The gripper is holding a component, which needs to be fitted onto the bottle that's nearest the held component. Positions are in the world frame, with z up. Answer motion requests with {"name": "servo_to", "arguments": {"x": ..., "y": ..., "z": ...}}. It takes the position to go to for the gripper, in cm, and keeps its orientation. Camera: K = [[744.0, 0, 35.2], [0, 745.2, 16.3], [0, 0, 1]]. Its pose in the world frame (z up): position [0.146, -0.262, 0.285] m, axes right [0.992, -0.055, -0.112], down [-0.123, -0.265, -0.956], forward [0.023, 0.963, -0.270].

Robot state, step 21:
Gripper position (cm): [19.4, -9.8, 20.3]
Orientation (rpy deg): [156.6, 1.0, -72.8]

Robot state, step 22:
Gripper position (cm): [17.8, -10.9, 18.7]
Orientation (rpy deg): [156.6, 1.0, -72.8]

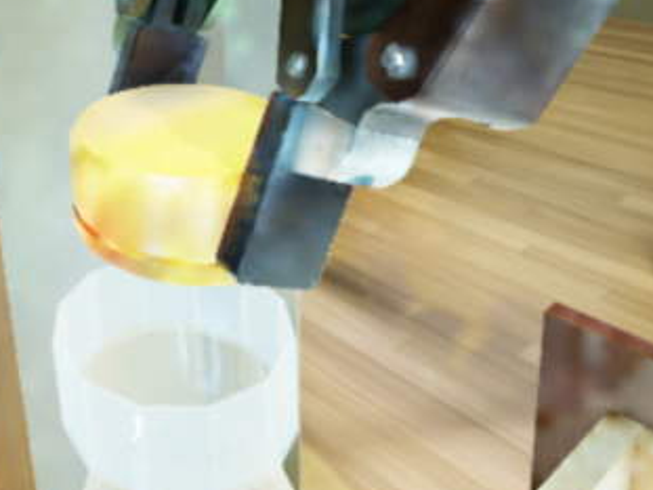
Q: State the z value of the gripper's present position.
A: 18.7 cm

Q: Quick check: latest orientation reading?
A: [156.6, 1.0, -72.8]

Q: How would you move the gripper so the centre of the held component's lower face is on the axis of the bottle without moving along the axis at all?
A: {"name": "servo_to", "arguments": {"x": 16.7, "y": -13.5, "z": 18.7}}
